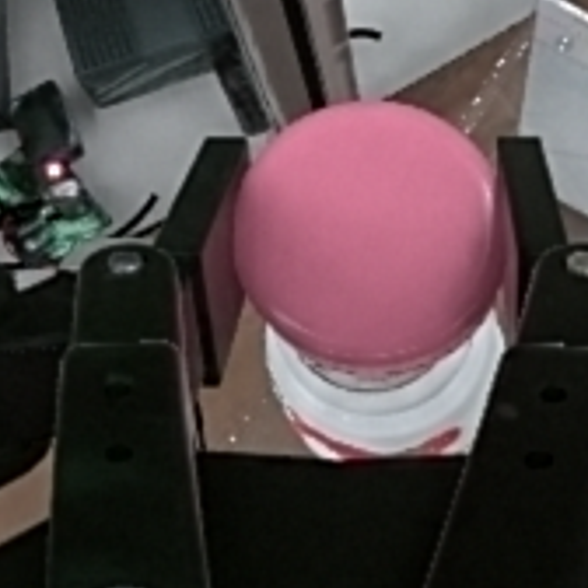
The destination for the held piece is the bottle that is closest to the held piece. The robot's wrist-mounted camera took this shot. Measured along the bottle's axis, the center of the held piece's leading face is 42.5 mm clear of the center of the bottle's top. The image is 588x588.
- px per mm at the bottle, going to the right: 5.2

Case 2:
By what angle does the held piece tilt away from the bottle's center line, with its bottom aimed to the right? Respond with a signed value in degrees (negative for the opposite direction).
-1
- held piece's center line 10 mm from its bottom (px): (371, 236)

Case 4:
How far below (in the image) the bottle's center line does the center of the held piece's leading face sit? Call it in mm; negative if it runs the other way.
2
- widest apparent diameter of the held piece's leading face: 260 px
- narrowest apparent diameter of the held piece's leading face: 246 px
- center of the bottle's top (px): (364, 296)
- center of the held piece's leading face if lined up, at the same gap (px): (343, 239)

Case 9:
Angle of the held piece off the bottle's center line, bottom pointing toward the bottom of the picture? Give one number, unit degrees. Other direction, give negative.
-2
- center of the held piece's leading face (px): (375, 250)
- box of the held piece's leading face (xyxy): [246, 129, 506, 377]
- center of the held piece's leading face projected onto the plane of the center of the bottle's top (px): (390, 304)
